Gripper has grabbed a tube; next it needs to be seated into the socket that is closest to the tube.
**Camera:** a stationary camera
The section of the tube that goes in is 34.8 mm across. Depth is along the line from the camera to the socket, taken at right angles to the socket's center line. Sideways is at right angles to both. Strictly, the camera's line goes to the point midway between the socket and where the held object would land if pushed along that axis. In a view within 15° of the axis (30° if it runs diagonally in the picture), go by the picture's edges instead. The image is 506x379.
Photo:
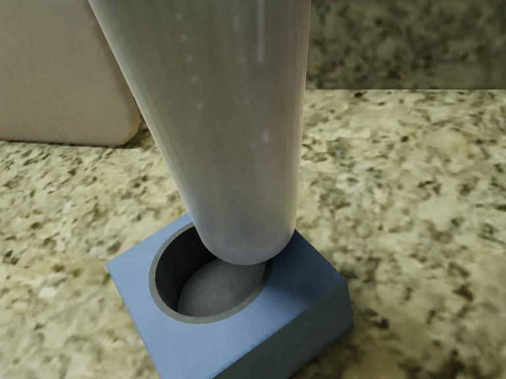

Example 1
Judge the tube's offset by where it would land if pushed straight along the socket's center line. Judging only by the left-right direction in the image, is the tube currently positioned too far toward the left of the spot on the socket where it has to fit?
No
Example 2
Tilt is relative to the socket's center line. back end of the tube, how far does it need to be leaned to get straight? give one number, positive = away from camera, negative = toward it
+19°
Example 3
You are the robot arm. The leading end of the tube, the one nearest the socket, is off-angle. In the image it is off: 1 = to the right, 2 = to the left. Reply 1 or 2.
2
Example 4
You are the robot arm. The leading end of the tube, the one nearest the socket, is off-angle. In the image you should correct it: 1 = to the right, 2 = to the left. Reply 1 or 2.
1
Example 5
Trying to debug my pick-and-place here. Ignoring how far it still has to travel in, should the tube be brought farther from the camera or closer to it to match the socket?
Closer
